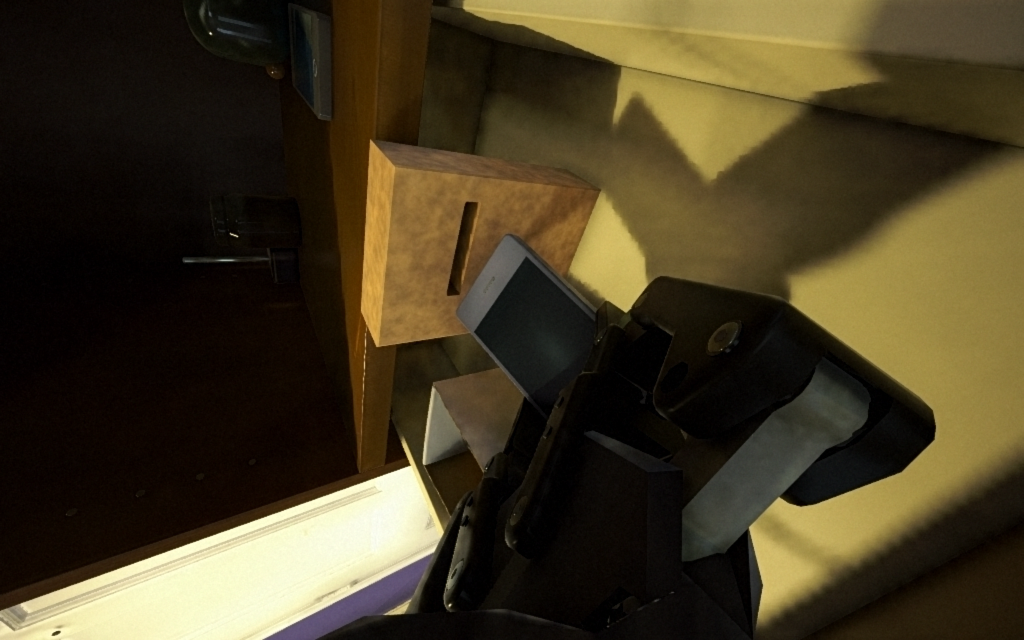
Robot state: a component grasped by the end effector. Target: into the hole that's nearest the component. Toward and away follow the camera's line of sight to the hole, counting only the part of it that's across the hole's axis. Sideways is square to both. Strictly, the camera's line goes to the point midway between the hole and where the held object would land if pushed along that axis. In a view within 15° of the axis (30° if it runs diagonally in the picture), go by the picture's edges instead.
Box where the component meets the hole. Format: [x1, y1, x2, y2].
[350, 100, 650, 400]
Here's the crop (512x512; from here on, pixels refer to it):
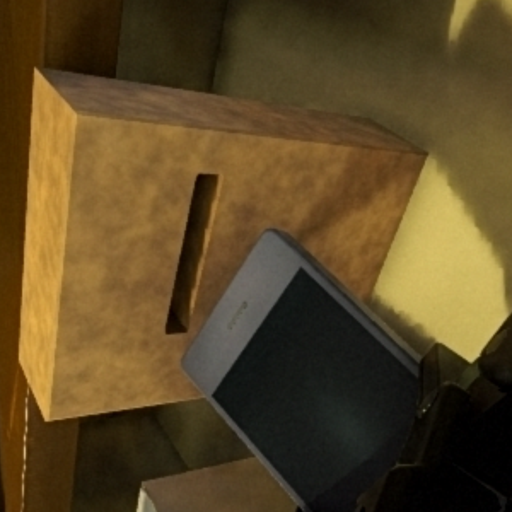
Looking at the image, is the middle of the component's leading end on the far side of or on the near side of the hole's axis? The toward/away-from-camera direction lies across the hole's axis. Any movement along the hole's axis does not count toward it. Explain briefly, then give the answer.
Leading end at [226, 297], hole at [191, 260]
Gap along the axis ≈ 13.8 mm
Pushed straight in, it lands at [205, 273]
Its miss has a component of 19.3 px to the far side
Scale that way ≈ 2.6 px/mm
Offset = 19.3 / 2.6 = 7.4 mm
Answer: Far side
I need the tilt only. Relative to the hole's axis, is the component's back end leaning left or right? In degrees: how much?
Right, 3 degrees
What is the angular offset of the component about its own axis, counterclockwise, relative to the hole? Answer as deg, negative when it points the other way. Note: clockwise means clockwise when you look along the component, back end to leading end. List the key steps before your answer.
Across its leading end, its midline runs from [184, 360] to [273, 226]
Matched to the hole, that would run from [201, 356] to [256, 225]
So it's rolled about 17° clockwise
Answer: -17
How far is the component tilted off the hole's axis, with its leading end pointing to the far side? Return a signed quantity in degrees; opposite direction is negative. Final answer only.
-18
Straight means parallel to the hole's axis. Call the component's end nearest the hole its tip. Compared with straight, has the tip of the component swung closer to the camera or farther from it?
closer
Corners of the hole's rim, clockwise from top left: [196, 172], [224, 174], [187, 332], [163, 334]
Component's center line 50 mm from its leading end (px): [342, 417]
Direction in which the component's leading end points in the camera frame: [-0.64, -0.68, 0.35]
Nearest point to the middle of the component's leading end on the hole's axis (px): [212, 283]
